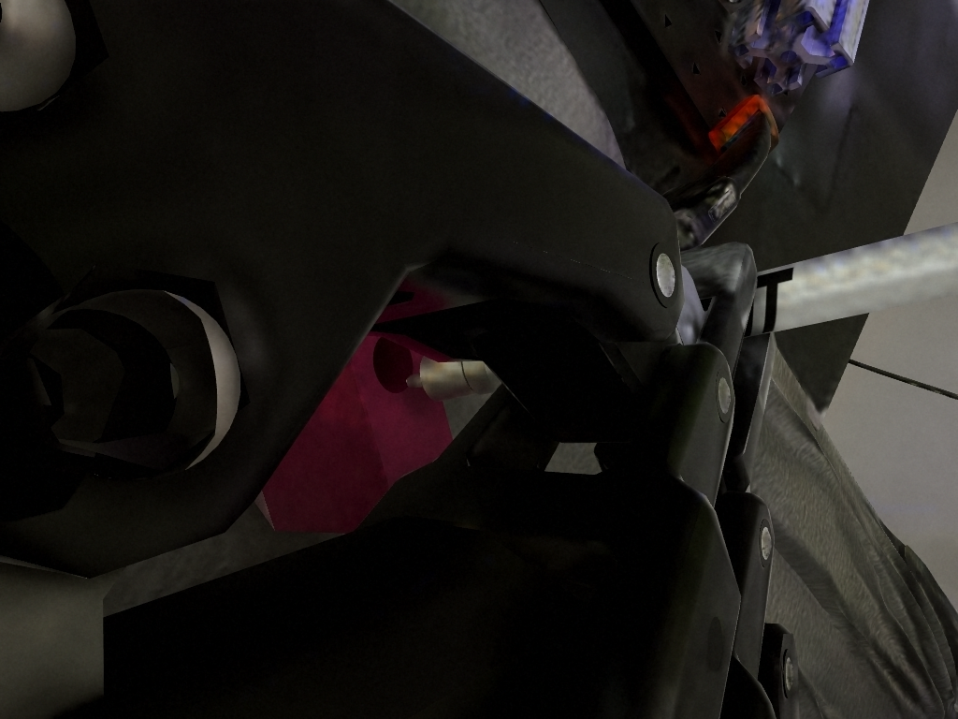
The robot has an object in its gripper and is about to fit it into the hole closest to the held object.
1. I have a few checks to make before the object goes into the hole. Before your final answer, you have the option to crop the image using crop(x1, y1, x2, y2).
crop(330, 310, 500, 480)
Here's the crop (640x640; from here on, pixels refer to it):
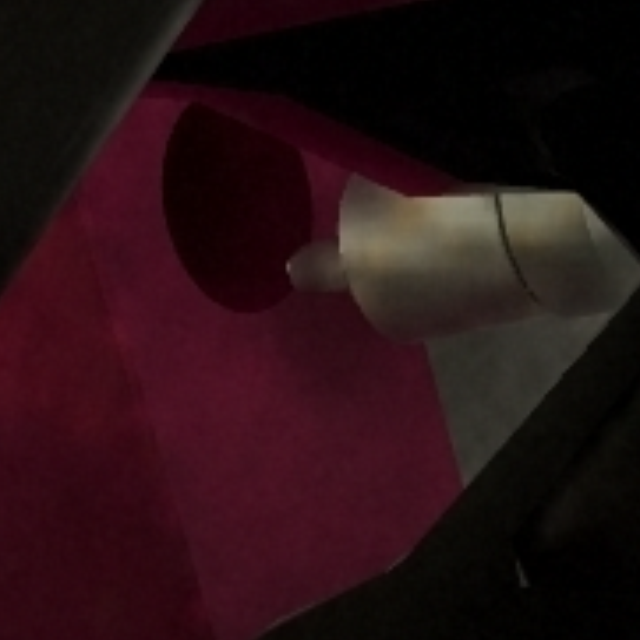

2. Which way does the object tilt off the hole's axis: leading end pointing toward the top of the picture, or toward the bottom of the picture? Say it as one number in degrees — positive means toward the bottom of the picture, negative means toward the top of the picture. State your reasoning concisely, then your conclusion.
Leading end at [293, 274]
10 mm back along its center line: [426, 244]
If it were straight, that would be at [422, 256]
The difference has a component of 10.7 px toward the top of the picture
At about 16.43 px/mm, that's 10.7 / 16.43 = 0.7 mm
Its back end leans asin(0.7 / 10) = 4° that way, so its leading end points toward the bottom of the picture
=> 4

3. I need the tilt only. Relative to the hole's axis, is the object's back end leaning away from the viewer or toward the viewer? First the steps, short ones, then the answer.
Leading end at [293, 274]
10 mm back along its center line: [426, 244]
If it were straight, that would be at [422, 256]
The difference has a component of 6.6 px away from the viewer
At about 9.55 px/mm, that's 6.6 / 9.55 = 0.7 mm
Its back end leans asin(0.7 / 10) = 4° that way, so its leading end points toward the viewer
=> Away

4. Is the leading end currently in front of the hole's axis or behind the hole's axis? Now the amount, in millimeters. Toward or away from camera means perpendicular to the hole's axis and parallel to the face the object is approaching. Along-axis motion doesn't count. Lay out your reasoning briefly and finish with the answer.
Leading end at [293, 274], hole at [240, 200]
Gap along the axis ≈ 2.3 mm
Pushed straight in, it lands at [265, 278]
Its miss has a component of 11.8 px away from the viewer
Scale that way ≈ 10.22 px/mm
Offset = 11.8 / 10.22 = 1.2 mm
=> 1.2 mm behind
